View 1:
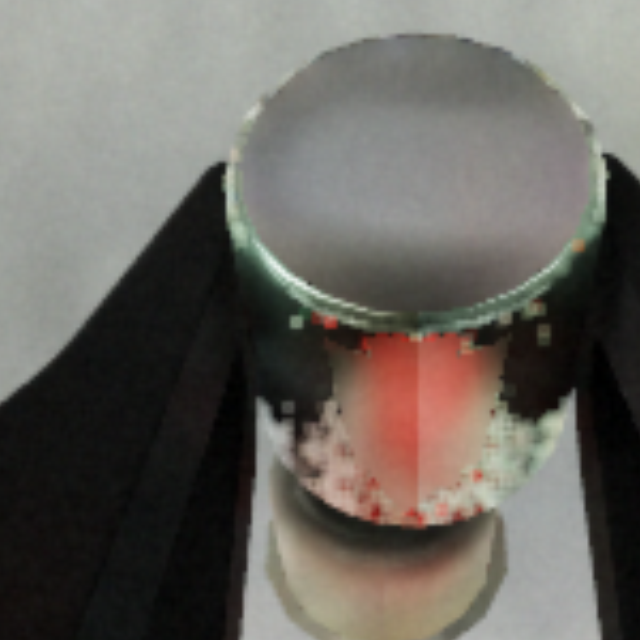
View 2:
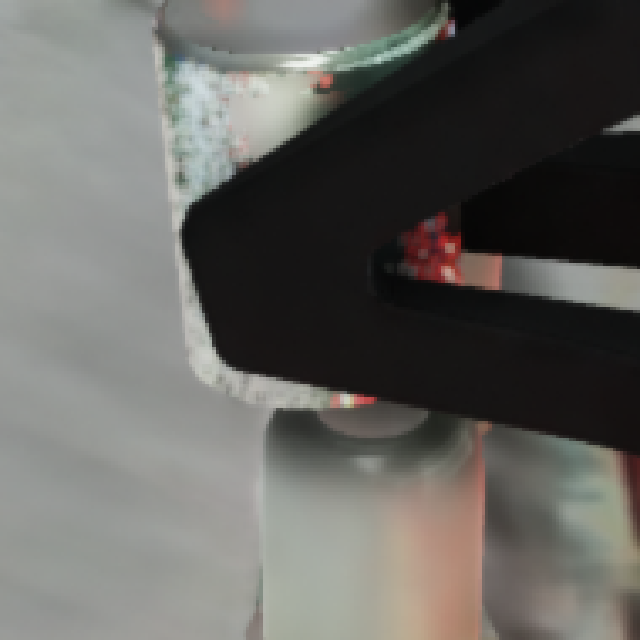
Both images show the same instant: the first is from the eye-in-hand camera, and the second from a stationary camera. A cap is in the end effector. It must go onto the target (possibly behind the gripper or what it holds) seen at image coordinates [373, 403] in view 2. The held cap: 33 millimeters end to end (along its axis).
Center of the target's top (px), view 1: (384, 460)
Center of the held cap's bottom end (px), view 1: (415, 389)
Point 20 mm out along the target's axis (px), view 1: (382, 368)
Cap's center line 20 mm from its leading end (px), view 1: (415, 263)
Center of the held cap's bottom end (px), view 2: (324, 338)
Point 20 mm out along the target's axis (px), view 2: (378, 203)
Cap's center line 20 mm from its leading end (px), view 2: (310, 136)
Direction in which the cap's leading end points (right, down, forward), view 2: [0.08, 0.83, 0.55]
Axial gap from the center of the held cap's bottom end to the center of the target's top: 0.0052 m
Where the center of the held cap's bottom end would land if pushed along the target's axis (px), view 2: (324, 387)
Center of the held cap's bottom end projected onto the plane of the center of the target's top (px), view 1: (414, 412)
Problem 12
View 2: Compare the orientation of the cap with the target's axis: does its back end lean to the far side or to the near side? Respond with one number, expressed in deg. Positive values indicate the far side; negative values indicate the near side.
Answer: 0
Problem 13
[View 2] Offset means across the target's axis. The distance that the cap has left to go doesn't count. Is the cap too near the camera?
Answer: No
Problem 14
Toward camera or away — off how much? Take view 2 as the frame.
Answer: 2.7 mm away from the camera.
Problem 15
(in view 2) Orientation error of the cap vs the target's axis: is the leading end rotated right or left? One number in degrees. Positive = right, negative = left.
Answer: 4
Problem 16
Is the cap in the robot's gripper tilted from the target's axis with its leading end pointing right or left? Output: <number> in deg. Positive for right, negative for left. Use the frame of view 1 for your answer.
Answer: 1
